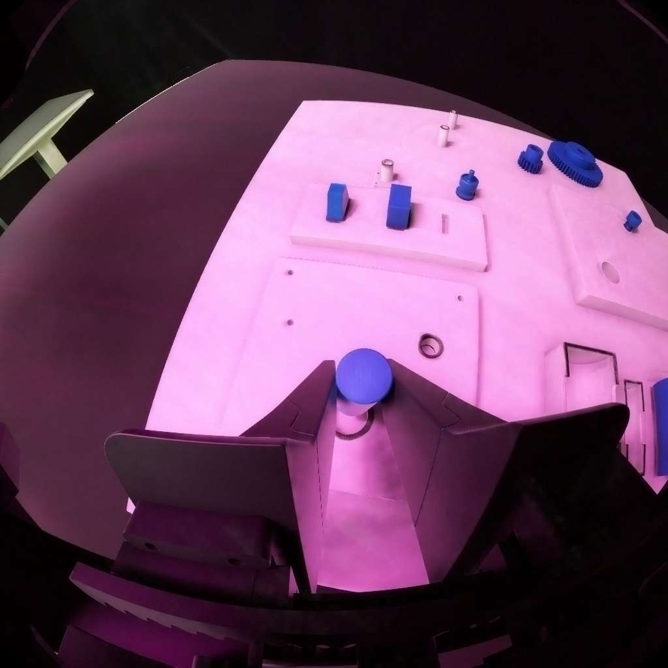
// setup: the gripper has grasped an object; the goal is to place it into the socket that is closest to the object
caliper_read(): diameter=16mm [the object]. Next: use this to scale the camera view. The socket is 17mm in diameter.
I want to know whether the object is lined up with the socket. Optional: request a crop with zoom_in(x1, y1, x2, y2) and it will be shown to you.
zoom_in(280, 340, 400, 460)
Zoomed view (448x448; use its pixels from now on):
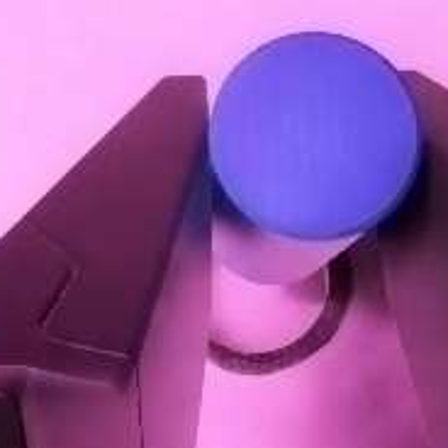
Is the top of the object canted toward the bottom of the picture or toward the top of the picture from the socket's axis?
Down
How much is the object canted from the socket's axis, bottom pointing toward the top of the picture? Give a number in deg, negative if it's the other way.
5.1
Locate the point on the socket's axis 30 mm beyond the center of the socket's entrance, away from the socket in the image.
(247, 226)
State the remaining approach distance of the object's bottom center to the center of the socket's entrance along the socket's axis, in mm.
Can't tell exactly from nearly end-on: probably 0 to 11 mm. A side view would settle it.
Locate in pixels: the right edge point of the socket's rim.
(329, 277)
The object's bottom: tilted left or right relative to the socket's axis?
Left
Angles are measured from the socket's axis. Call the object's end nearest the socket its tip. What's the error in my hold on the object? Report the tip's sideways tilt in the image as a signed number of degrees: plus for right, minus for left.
-4.2°
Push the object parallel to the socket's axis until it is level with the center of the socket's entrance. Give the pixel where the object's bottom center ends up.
(272, 219)
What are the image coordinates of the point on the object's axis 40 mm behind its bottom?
(305, 155)
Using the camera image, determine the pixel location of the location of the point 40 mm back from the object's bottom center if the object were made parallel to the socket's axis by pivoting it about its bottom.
(268, 113)
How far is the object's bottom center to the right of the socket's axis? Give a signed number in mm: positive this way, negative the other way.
2
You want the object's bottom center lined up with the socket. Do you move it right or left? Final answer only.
Left
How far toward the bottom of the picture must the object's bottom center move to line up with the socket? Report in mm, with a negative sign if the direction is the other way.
7
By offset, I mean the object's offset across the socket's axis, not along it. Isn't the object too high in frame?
Yes
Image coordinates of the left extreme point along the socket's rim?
(180, 280)
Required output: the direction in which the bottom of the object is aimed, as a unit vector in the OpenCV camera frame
[-0.01, 0.32, 0.95]
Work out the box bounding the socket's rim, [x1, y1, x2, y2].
[180, 207, 329, 352]
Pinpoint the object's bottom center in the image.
(272, 216)
